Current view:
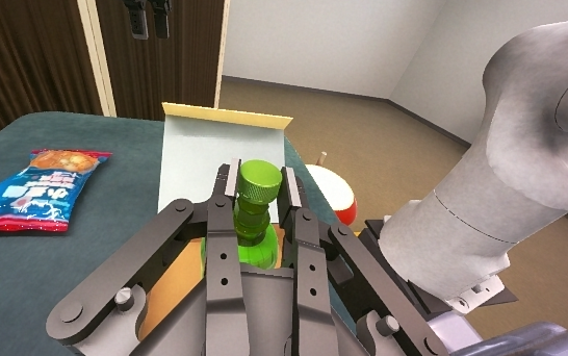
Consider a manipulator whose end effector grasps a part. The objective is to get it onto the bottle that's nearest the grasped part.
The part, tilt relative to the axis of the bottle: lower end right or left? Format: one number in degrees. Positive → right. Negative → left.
1

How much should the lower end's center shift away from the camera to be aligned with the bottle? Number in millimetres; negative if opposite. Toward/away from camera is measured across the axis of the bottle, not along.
-1.7

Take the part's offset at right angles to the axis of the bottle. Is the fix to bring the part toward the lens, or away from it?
Toward the lens, 1.7 mm.
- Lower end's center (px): (256, 188)
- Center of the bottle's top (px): (253, 202)
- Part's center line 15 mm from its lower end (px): (261, 172)
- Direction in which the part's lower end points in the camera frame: [-0.19, 0.81, 0.55]
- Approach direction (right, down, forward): [-0.20, 0.80, 0.57]
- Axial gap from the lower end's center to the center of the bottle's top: 12.6 mm
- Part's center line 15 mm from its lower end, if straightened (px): (261, 172)
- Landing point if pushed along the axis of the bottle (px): (253, 200)
